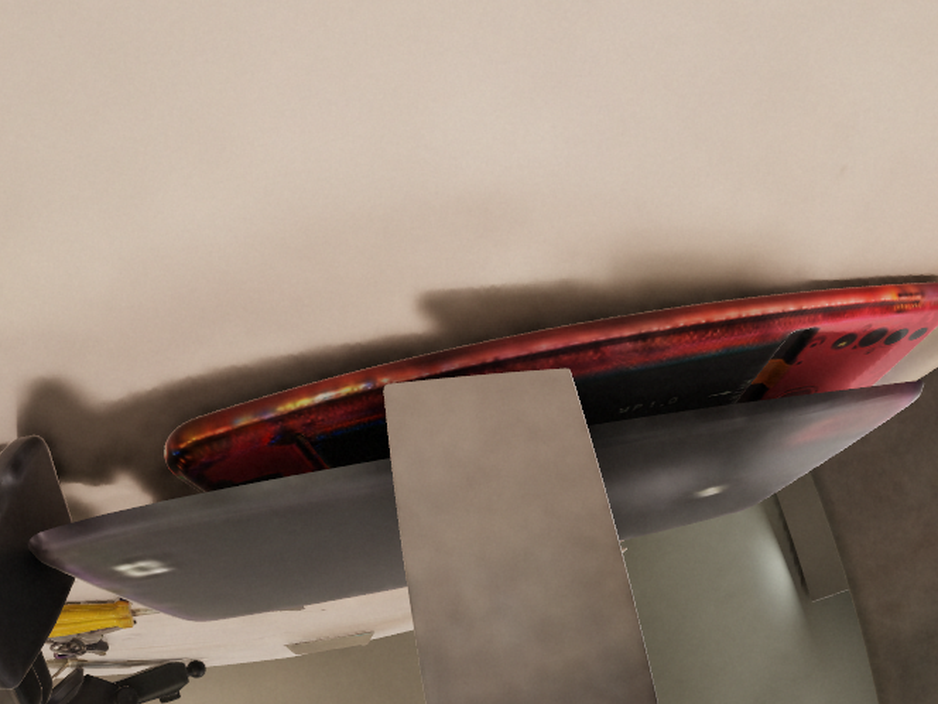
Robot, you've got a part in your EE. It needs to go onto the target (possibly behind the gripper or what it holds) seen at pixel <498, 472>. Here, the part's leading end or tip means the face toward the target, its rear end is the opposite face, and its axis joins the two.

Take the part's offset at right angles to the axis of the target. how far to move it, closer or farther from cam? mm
farther, 3.1 mm
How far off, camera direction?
3.1 mm too close to the camera.
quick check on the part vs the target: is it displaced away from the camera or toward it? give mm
toward the camera, 3.1 mm
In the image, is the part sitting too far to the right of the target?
Yes
